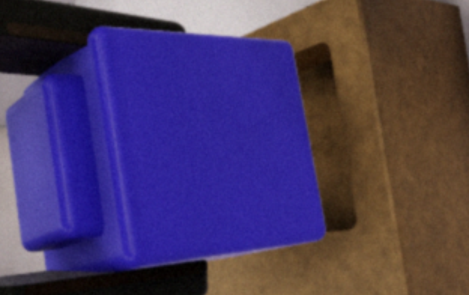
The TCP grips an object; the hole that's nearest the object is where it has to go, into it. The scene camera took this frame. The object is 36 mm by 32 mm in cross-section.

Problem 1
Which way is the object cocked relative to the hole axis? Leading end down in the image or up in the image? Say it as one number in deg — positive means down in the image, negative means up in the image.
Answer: -1
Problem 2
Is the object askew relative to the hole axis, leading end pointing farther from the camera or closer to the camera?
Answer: closer
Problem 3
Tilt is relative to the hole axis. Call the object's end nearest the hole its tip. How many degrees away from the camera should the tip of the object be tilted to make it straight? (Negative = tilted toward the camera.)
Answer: 6°
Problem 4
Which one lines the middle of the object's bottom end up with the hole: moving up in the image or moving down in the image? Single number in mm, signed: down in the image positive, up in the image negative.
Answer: -1.4
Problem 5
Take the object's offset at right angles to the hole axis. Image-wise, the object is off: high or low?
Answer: Low
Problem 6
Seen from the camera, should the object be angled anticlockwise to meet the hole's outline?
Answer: No
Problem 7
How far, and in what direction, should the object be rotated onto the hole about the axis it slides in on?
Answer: 3 degrees clockwise
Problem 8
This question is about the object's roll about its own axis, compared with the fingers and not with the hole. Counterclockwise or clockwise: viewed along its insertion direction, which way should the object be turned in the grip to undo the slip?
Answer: It should be turned clockwise in the grip.
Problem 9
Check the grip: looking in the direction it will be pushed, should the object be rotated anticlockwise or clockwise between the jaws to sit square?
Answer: It should be rotated clockwise between the jaws.
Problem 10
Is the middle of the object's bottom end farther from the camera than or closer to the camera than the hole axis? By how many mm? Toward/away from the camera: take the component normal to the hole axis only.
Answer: closer, 4.7 mm
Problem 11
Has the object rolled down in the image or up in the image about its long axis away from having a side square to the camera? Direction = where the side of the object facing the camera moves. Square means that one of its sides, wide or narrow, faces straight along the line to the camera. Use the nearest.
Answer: up
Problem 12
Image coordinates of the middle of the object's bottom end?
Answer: (257, 156)
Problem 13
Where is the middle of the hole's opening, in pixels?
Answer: (280, 149)
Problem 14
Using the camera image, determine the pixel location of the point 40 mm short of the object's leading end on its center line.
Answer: (64, 166)
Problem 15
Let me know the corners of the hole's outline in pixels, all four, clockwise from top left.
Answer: (217, 83), (328, 39), (358, 228), (239, 243)
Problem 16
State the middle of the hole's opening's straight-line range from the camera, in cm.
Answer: 14.8 cm
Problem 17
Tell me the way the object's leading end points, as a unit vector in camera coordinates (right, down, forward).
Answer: [0.82, -0.06, 0.57]
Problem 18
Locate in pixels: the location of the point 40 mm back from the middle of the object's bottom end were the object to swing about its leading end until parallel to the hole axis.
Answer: (75, 163)
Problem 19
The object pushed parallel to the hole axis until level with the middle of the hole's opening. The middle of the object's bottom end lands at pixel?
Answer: (298, 155)
